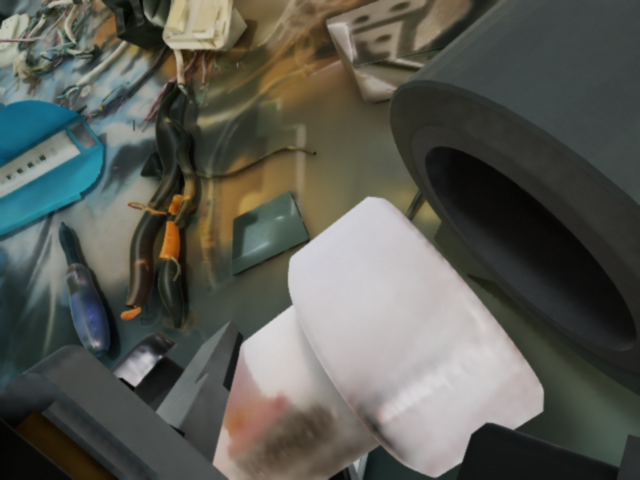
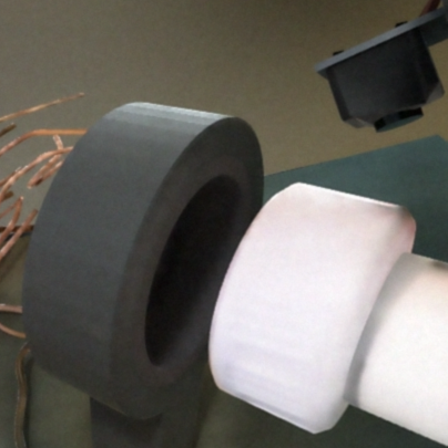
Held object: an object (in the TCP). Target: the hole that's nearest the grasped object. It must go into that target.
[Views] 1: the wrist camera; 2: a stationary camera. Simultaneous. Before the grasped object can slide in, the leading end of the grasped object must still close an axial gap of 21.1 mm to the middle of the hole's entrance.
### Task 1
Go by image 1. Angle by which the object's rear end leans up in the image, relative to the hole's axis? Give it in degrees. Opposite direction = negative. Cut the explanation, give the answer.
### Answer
1
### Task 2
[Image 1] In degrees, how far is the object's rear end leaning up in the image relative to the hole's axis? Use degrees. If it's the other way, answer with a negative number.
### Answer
1
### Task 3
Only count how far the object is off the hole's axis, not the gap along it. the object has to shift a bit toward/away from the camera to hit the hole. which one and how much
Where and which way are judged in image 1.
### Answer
away, 3.4 mm
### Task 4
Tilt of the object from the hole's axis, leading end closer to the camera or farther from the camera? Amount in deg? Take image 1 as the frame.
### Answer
0°
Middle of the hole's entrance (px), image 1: x=506, y=244
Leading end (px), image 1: x=450, y=286
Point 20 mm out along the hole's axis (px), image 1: x=452, y=284
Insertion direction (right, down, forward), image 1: [0.77, -0.63, -0.12]
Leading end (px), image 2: x=257, y=287
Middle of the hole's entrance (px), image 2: x=198, y=275
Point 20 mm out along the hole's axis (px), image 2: x=253, y=293
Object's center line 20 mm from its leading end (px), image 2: x=319, y=308
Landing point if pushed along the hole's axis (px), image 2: x=199, y=268
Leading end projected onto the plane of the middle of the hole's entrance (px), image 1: x=509, y=242
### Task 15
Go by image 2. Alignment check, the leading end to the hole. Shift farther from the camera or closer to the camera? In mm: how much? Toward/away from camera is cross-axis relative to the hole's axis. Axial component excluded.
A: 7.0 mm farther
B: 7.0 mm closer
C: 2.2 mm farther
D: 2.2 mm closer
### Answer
C
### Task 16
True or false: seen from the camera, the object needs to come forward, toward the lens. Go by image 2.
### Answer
False
